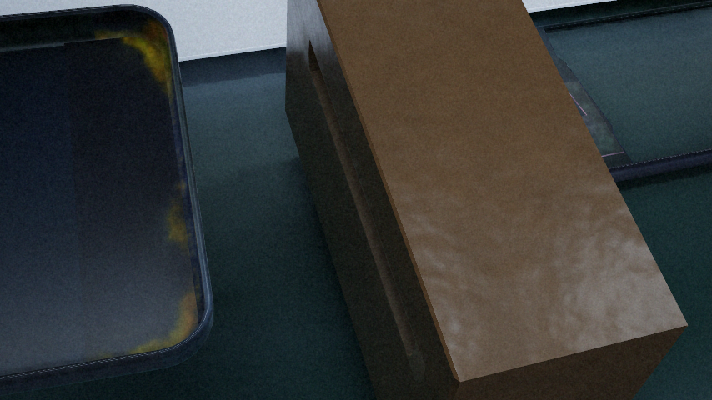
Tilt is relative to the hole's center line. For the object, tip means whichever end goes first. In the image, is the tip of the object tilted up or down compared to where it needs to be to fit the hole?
down
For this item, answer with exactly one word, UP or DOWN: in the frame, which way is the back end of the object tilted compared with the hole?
UP
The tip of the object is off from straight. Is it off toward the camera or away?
toward
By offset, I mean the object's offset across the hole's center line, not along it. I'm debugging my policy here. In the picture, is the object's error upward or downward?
Upward
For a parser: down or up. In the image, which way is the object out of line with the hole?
up
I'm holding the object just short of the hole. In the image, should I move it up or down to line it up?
down
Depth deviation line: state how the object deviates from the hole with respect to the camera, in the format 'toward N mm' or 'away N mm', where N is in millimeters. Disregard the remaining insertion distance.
toward 15.1 mm
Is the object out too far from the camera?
No
